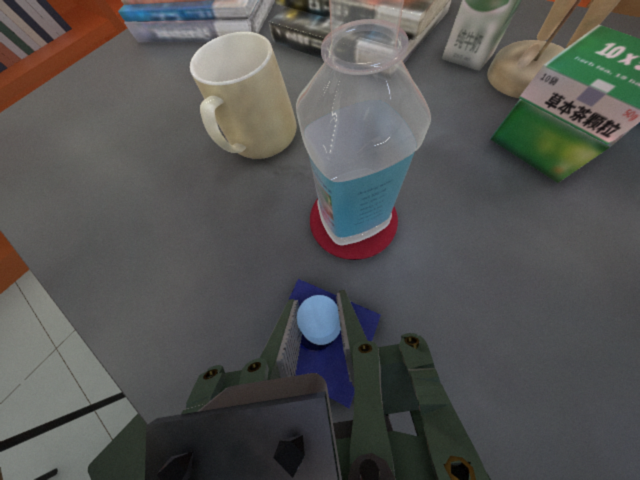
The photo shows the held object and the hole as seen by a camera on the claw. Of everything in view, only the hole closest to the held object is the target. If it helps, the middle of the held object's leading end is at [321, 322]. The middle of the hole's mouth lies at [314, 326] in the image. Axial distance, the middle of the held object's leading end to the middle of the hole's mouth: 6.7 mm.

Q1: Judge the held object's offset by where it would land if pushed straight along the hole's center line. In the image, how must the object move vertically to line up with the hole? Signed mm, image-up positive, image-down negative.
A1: -2.4 mm

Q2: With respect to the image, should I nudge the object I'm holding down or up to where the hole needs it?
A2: down

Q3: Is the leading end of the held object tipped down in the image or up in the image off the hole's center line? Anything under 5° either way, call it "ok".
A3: Down

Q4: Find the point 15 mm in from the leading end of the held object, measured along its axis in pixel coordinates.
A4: [318, 316]

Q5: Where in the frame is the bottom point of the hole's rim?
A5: [314, 352]

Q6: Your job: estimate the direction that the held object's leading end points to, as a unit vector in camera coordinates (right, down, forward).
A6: [0.15, 0.58, 0.80]

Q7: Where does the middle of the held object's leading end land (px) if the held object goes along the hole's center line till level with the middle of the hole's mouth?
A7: [322, 322]
